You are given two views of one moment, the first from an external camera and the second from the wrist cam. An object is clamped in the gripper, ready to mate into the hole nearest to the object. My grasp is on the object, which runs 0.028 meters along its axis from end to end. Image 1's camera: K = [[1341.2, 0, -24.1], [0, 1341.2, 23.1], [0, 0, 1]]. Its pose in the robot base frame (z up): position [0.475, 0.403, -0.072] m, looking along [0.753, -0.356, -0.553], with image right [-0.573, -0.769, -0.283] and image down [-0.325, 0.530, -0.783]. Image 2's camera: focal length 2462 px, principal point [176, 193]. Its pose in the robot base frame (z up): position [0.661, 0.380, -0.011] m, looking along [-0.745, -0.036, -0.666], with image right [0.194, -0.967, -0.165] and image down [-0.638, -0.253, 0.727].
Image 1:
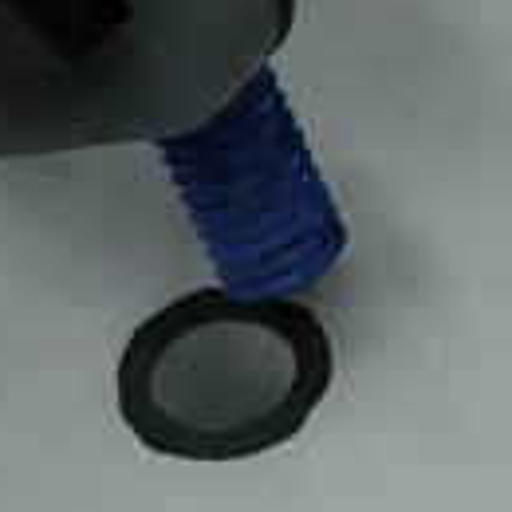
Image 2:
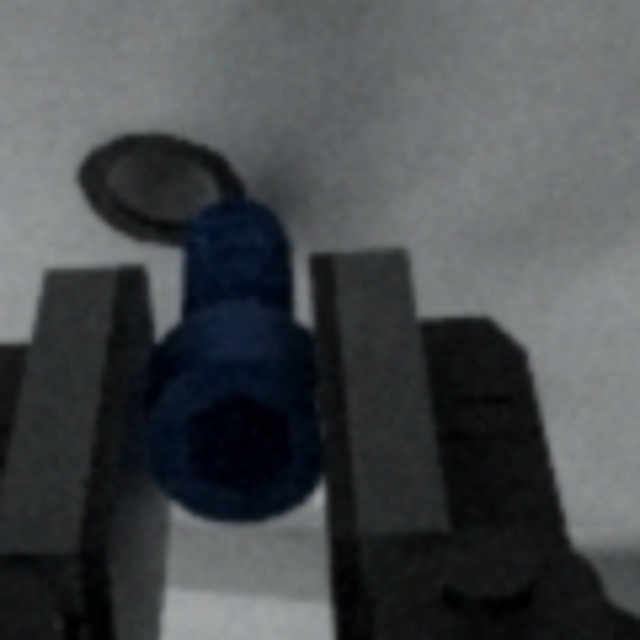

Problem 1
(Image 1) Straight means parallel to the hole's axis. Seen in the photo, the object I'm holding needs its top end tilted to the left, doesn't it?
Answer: No

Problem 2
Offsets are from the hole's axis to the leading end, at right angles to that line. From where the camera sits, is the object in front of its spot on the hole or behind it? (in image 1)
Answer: behind

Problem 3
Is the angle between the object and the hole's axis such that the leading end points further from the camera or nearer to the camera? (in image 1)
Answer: nearer

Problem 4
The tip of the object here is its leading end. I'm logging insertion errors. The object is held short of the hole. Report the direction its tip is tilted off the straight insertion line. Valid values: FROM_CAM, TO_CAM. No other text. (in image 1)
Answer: TO_CAM
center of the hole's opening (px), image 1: [220, 368]
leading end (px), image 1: [286, 264]
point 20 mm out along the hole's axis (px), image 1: [149, 118]
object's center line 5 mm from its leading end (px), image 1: [252, 193]
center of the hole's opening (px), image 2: [162, 191]
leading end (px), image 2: [237, 247]
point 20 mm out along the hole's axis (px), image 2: [115, 397]
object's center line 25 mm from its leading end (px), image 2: [235, 416]
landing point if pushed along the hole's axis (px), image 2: [244, 213]
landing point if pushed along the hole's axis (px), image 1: [295, 303]

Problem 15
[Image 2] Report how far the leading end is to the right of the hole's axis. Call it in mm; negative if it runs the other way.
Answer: 6

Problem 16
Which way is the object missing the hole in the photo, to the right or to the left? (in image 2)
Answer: It's missing it to the right.
